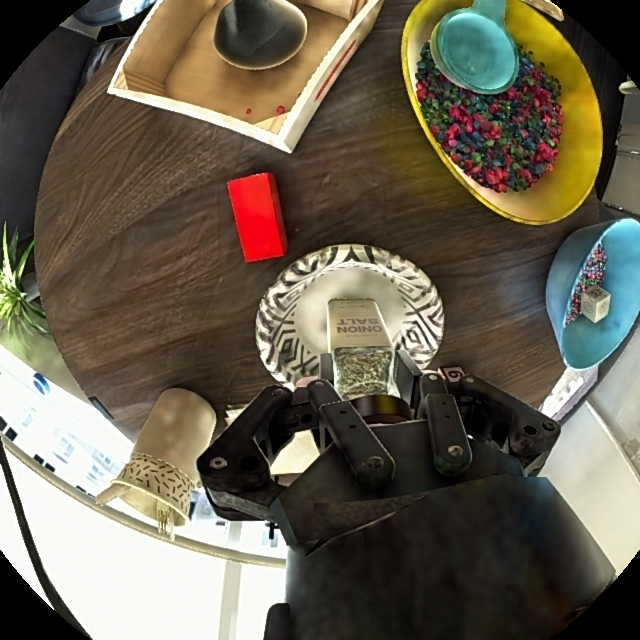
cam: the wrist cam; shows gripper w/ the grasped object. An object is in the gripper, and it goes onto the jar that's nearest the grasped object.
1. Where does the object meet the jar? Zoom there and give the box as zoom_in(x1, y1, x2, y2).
zoom_in(290, 350, 430, 490)
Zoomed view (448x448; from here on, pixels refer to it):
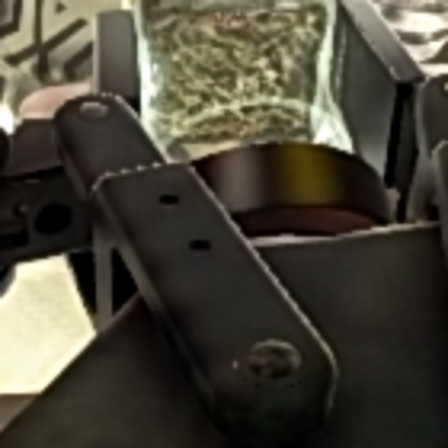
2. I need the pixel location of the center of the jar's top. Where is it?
(249,174)
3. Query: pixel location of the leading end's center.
(259,224)
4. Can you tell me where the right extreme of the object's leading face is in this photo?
(388,199)
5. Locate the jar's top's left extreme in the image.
(145,194)
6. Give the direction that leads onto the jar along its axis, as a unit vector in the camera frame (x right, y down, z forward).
[0.00, -0.49, 0.87]
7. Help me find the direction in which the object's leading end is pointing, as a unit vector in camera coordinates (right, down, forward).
[0.01, -0.56, 0.83]
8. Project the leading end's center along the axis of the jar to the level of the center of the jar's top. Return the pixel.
(248,163)
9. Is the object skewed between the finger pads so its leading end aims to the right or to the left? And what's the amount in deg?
Can't tell exactly from this view: probably between 13 degrees left and 35 degrees right. A closer look or another angle would help.
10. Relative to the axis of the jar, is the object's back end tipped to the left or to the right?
left
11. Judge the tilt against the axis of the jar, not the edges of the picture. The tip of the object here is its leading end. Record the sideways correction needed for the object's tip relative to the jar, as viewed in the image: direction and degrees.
Left, 2°
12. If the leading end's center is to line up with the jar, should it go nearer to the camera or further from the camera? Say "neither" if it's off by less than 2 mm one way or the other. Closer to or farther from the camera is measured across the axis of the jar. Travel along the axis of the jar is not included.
further
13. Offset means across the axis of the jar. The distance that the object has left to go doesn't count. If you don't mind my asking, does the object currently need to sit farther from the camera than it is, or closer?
farther
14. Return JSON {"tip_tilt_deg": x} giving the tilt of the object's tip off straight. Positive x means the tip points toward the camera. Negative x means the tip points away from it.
{"tip_tilt_deg": 4}
